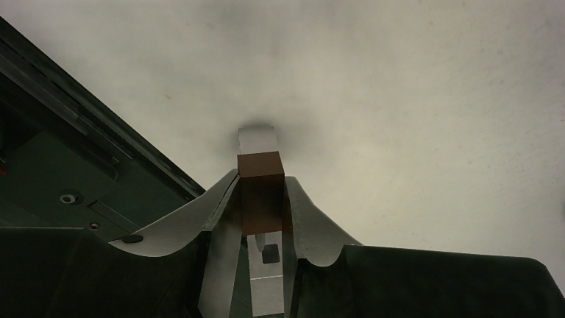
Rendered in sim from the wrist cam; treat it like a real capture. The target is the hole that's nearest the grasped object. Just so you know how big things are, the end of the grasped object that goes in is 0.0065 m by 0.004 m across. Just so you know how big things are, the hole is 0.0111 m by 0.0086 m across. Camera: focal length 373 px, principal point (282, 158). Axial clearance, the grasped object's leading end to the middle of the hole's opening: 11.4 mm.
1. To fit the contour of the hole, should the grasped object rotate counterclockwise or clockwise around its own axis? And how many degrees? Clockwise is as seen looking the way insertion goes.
Clockwise, 2.9°

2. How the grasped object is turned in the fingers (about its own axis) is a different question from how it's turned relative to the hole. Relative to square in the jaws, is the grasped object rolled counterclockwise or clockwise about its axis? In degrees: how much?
Counterclockwise, 11.8°

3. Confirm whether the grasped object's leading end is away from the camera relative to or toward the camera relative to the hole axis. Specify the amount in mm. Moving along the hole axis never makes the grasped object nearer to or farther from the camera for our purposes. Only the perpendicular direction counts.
Toward, 4.9 mm

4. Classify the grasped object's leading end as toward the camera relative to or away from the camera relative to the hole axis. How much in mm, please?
Toward, 4.9 mm

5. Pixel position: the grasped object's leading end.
(260, 248)

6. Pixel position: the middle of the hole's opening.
(270, 253)

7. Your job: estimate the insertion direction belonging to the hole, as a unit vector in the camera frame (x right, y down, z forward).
[-0.02, 0.75, 0.66]

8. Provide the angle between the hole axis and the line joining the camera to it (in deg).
34.3°

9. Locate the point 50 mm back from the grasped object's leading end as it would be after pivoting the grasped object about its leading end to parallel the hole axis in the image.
(257, 172)

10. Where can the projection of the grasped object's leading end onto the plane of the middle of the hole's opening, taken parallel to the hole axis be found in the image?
(260, 262)
